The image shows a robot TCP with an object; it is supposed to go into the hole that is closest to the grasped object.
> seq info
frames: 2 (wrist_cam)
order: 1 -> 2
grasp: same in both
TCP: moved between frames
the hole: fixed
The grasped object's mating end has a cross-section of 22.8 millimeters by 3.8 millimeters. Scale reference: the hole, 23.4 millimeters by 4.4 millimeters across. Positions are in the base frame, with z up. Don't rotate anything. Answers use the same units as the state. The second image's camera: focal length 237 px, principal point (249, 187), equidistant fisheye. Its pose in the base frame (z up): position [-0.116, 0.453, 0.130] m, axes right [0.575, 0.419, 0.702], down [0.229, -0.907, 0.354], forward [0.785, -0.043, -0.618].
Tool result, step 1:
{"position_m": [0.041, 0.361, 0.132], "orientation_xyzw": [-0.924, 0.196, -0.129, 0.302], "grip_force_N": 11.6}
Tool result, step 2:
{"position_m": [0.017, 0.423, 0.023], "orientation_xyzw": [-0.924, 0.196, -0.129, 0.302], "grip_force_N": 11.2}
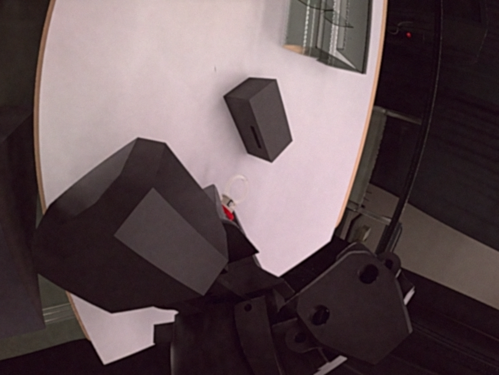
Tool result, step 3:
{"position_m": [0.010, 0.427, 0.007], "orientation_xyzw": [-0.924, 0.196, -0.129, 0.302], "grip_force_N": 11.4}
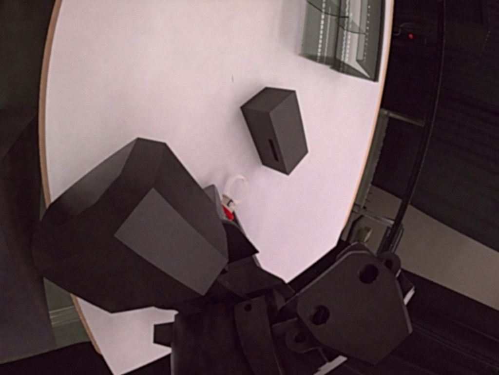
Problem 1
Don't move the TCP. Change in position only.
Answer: [0.000, 0.000, 0.000]

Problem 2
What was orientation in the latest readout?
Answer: [-0.924, 0.196, -0.129, 0.302]

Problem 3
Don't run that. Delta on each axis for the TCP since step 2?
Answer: [-0.007, 0.004, -0.016]
